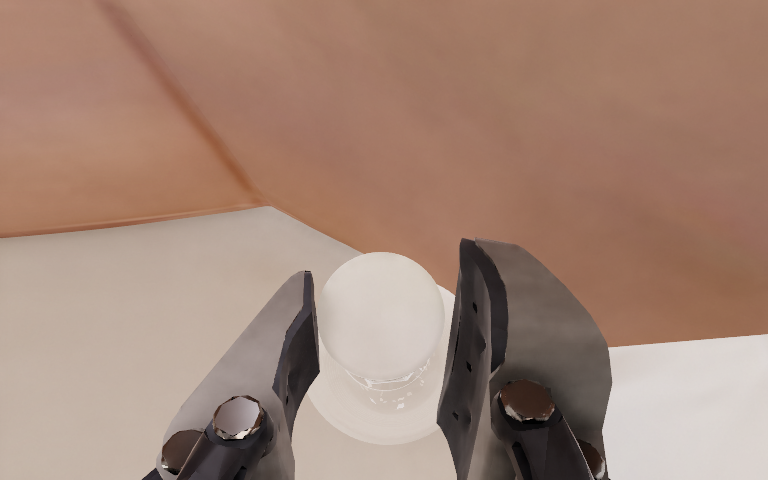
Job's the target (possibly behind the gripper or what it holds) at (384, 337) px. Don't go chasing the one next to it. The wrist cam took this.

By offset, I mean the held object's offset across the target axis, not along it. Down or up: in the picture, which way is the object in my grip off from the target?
up

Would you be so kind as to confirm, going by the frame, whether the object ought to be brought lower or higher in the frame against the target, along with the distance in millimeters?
Lower, 4.4 mm

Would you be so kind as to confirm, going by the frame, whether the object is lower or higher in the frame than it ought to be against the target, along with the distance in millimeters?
Higher, 4.4 mm

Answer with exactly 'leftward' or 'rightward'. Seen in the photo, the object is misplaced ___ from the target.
leftward

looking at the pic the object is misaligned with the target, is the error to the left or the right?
to the left
